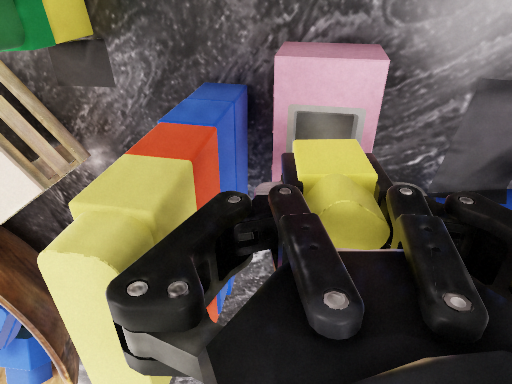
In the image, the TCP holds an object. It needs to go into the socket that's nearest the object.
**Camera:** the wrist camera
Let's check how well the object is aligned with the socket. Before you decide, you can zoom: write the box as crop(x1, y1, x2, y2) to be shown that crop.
crop(190, 30, 430, 270)
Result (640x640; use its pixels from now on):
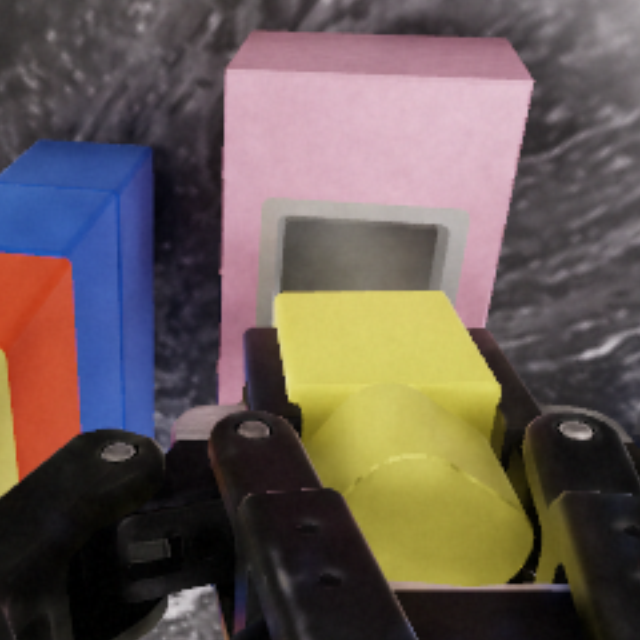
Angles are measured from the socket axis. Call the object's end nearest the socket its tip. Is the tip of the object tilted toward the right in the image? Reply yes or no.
no
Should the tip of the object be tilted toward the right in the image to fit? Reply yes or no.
yes
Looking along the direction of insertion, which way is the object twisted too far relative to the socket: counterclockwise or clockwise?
counterclockwise
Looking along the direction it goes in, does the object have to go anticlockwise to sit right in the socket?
No
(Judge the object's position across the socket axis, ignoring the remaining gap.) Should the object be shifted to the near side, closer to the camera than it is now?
Yes
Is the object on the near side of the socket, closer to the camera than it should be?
No
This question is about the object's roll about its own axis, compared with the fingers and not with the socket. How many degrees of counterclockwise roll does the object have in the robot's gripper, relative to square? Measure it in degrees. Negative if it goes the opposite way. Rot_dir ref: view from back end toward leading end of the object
1
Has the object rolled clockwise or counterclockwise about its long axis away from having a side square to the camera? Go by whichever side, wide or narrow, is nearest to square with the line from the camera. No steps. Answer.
Clockwise
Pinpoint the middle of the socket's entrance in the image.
(354, 298)
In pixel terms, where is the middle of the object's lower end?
(354, 368)
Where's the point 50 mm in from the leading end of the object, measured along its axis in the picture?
(402, 520)
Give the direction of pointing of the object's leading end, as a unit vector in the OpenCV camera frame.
[0.03, -0.50, 0.86]
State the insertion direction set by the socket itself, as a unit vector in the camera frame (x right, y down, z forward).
[0.19, -0.53, 0.83]
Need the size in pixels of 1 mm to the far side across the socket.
4.2
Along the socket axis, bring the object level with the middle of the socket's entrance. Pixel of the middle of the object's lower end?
(357, 304)
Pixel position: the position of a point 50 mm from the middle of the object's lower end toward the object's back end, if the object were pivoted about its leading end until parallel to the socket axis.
(346, 528)
